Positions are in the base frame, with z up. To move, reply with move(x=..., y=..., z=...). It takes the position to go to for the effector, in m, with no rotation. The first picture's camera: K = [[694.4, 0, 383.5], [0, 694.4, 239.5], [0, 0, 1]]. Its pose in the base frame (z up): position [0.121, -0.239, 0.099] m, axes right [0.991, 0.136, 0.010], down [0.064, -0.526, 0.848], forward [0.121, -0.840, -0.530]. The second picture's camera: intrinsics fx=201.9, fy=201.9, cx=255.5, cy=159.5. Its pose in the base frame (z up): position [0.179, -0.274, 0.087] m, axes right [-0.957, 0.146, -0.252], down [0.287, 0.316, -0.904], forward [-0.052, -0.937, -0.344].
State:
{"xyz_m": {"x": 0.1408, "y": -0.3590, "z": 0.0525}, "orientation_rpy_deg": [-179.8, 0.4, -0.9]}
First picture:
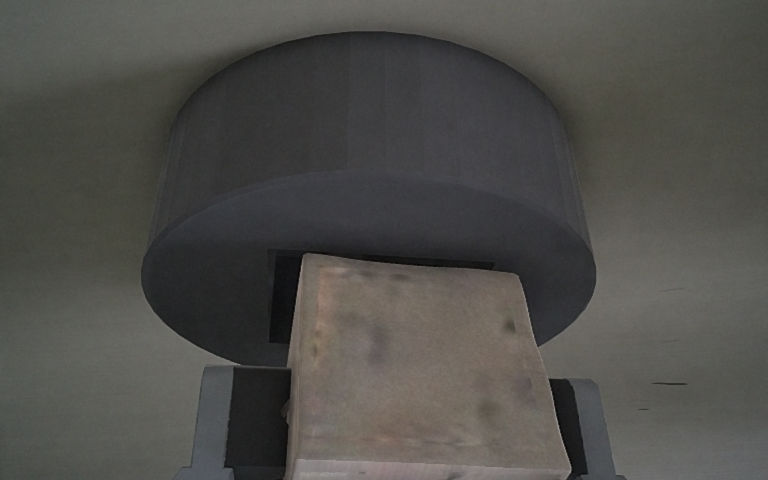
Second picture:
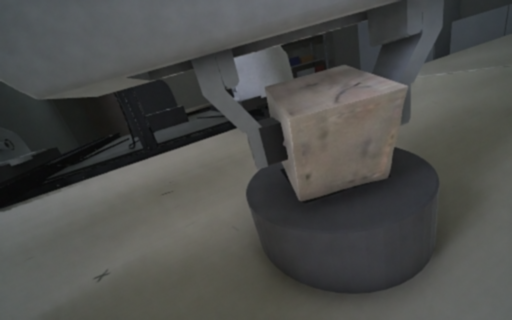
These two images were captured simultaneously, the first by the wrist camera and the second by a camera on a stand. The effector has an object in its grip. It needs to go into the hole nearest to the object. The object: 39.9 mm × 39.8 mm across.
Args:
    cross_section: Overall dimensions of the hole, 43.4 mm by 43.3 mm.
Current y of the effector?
-0.3590
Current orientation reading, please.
[-179.8, 0.4, -0.9]
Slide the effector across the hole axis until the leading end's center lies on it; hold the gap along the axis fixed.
move(x=0.1371, y=-0.3666, z=0.0525)
